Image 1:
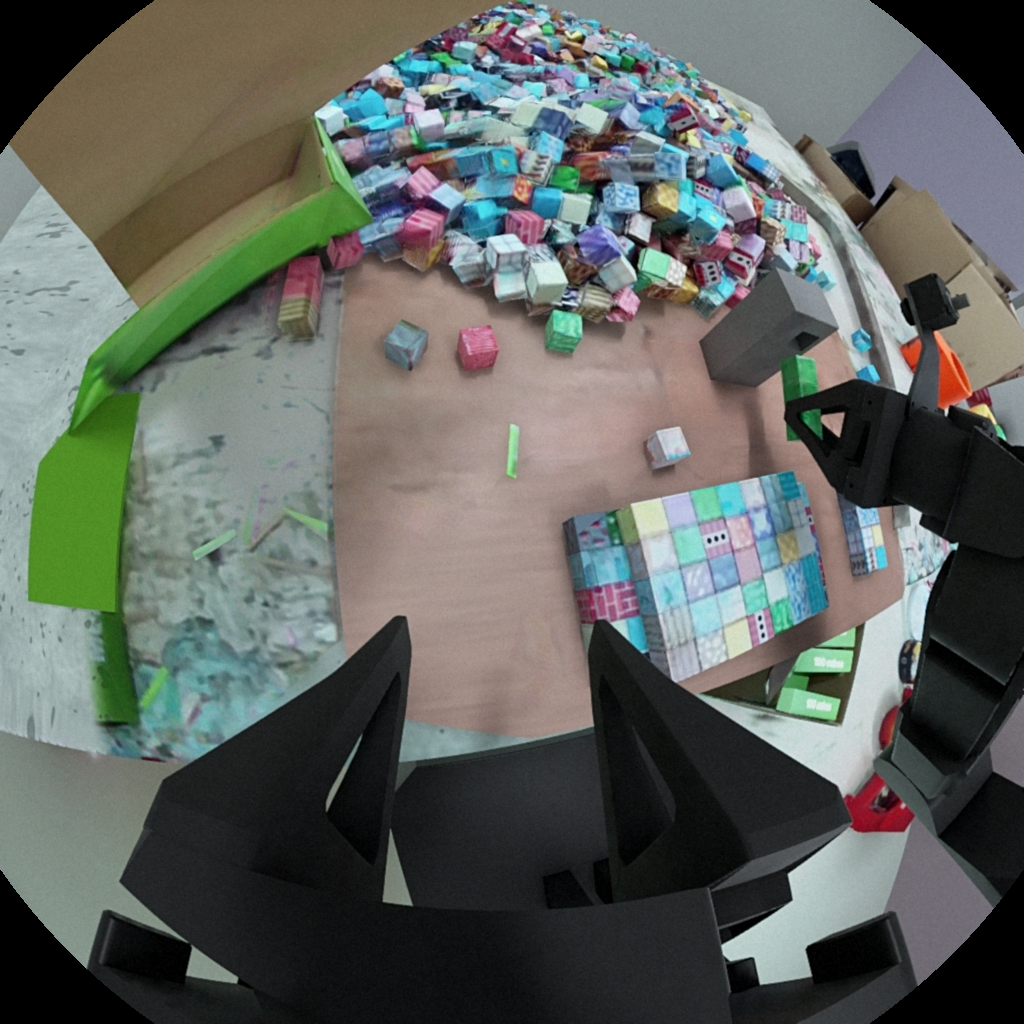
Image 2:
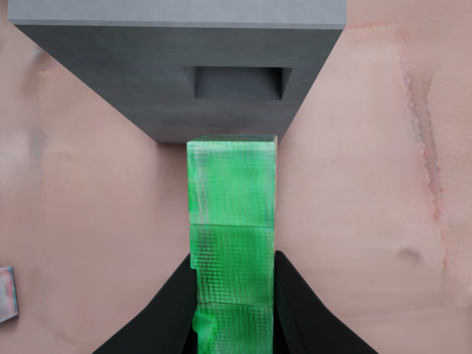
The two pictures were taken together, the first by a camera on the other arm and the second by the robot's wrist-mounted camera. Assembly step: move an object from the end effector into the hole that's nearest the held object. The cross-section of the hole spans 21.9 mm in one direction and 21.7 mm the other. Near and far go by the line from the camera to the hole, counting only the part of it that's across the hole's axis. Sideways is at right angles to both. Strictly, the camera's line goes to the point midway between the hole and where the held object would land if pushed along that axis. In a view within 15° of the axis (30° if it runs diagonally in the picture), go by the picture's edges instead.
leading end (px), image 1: [797, 359]
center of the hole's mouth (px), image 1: [802, 341]
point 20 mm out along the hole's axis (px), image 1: [811, 365]
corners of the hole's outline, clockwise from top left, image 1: [783, 345], [802, 331], [820, 337], [801, 351]
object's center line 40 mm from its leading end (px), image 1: [802, 413]
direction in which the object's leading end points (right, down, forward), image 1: [-0.04, -1.00, -0.07]
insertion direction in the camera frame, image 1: [-0.08, -0.97, 0.21]
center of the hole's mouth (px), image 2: [237, 85]
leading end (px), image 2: [235, 137]
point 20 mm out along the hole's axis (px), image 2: [235, 173]
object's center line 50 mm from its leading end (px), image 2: [237, 319]
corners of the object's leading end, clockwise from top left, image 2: [186, 141], [204, 134], [277, 134], [275, 142]
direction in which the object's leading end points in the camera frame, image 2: [-0.01, -0.98, -0.19]
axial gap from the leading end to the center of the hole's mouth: 10.0 mm
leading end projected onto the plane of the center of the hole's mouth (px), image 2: [236, 98]
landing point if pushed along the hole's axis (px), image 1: [792, 348]
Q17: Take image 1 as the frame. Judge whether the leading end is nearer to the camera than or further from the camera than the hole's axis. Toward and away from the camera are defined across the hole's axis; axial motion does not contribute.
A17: further
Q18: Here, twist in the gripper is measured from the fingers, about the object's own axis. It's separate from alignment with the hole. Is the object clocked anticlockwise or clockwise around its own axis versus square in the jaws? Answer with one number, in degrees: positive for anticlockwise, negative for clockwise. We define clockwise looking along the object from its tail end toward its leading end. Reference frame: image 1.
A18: +7
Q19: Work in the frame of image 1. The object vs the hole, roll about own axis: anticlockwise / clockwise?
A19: anticlockwise
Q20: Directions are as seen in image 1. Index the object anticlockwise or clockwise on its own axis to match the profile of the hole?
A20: clockwise
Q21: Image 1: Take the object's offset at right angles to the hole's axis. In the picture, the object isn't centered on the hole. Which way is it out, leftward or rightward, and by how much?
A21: Leftward, 8.8 mm
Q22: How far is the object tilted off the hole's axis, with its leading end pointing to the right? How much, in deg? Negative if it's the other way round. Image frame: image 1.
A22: +13
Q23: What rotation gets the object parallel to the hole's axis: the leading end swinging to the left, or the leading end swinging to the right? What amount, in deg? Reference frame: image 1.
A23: left, 13°
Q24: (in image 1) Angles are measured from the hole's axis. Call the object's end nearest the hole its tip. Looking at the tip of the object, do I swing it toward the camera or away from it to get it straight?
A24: Away
